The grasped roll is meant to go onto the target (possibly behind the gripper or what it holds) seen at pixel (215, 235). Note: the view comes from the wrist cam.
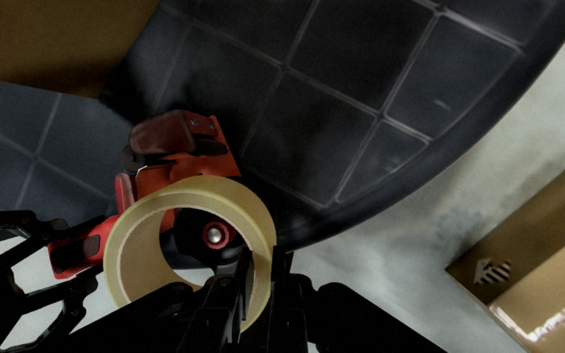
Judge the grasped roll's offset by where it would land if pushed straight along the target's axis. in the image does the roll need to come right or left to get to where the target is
right

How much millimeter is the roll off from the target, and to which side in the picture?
1.2 mm to the left

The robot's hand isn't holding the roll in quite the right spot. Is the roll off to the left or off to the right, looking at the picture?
It's off to the left.

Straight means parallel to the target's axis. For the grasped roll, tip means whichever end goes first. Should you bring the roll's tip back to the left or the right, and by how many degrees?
The right, 7.0°

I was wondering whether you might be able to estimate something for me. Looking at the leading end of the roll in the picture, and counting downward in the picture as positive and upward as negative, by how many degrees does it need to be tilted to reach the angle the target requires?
+3.5°

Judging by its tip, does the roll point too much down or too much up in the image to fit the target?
up

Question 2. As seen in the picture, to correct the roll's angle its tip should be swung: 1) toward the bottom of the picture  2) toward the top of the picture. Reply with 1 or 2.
1
